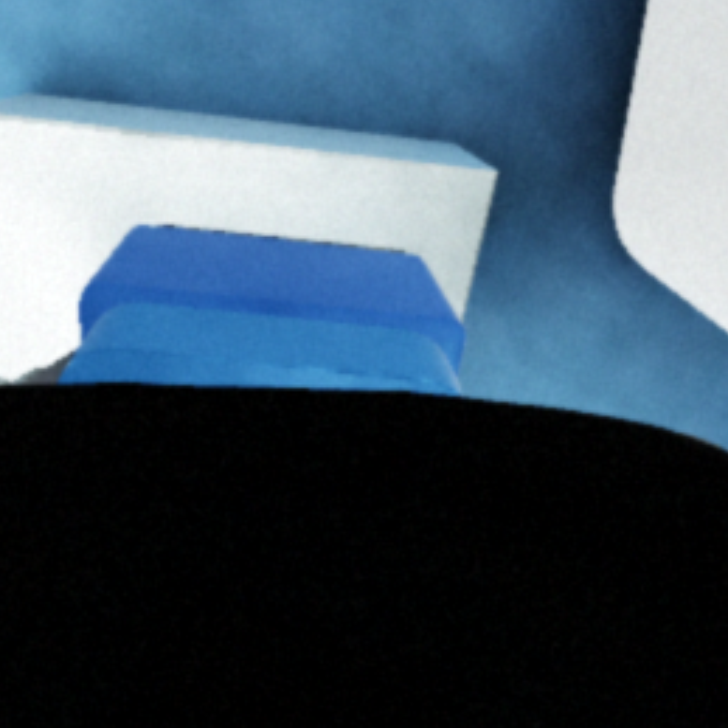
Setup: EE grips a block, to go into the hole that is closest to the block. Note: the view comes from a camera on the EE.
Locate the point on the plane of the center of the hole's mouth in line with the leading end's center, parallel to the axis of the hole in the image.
x=265, y=344

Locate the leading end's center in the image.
x=264, y=372

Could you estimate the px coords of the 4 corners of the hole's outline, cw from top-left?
x=148, y=222, x=428, y=252, x=381, y=479, x=140, y=459

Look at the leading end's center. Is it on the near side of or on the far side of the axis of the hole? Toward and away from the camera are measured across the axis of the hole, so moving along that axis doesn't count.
Near side

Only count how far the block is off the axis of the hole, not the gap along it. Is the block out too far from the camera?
No

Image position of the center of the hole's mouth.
x=275, y=362

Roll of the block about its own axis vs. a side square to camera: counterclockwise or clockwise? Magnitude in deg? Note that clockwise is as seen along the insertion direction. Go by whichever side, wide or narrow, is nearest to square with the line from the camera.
2° clockwise

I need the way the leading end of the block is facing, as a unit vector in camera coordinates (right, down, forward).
[0.00, -0.39, 0.92]
